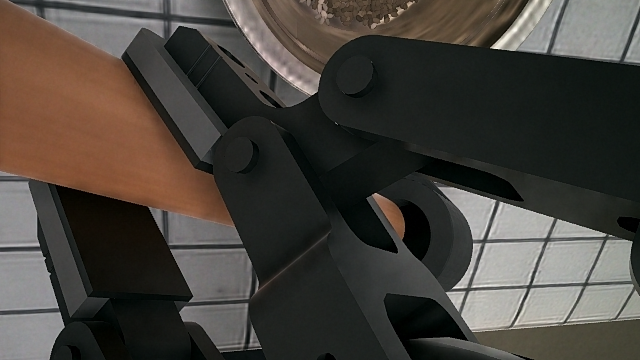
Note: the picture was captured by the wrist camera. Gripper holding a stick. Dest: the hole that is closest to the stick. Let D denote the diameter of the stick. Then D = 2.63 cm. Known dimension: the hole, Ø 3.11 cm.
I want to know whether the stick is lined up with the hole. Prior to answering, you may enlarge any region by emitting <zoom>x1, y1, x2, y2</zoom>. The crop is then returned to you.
<zoom>290, 130, 460, 300</zoom>
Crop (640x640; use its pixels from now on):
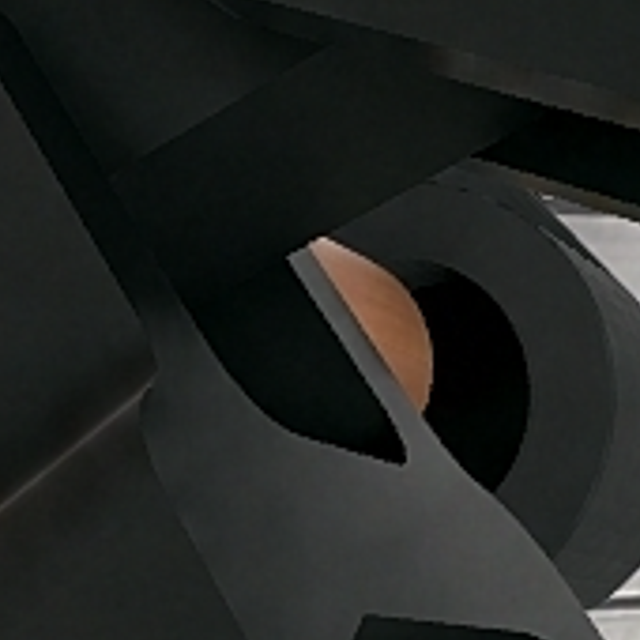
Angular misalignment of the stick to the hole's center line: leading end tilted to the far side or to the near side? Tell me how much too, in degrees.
0 degrees
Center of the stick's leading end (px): [326, 372]
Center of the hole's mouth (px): [390, 397]
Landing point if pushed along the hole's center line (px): [328, 372]
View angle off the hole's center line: 24 degrees
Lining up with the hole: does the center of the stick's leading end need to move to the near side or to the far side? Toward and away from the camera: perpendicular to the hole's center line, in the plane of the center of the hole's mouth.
Near side
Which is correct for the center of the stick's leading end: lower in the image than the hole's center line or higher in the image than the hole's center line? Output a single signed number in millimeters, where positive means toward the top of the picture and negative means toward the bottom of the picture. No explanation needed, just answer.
0
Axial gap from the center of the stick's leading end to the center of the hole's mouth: 1 mm
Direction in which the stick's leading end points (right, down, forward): [0.52, 0.24, 0.82]
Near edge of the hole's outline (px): [521, 445]
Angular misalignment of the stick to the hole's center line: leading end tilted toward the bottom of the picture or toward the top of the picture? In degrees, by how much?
0 degrees
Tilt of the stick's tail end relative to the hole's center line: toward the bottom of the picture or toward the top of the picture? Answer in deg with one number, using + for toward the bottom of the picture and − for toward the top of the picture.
0
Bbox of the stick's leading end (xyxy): [222, 257, 437, 490]
